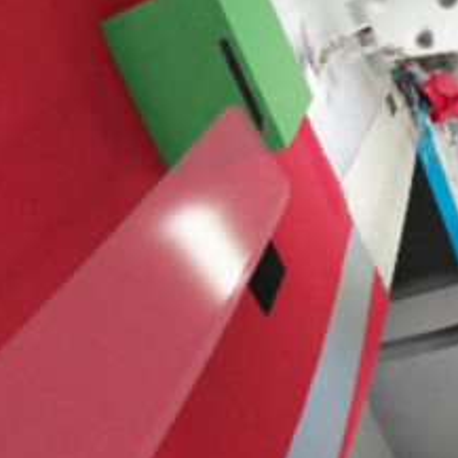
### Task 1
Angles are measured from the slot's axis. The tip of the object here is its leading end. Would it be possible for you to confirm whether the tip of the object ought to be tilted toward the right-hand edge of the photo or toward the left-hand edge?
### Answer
It ought to be tilted toward the left-hand edge.
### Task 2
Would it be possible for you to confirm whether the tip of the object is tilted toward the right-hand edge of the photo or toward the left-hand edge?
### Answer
It is tilted toward the right-hand edge.
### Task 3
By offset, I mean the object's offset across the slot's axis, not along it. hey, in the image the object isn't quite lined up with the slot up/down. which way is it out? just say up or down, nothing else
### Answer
down
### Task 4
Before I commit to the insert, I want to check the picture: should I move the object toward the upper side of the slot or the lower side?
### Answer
Move it toward the upper side in the picture.
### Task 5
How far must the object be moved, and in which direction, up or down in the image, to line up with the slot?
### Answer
9.3 mm up
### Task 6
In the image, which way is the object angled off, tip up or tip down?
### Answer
Tip up
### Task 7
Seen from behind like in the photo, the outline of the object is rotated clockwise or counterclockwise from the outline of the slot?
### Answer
counterclockwise
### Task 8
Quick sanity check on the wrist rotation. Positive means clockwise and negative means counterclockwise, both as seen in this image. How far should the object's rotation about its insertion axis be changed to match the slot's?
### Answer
6°
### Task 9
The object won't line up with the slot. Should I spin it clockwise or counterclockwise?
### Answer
Spin it 6° clockwise.
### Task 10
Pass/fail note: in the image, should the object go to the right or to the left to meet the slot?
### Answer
To the left
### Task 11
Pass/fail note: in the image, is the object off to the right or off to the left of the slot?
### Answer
Off to the right
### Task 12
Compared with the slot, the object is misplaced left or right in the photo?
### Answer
Right
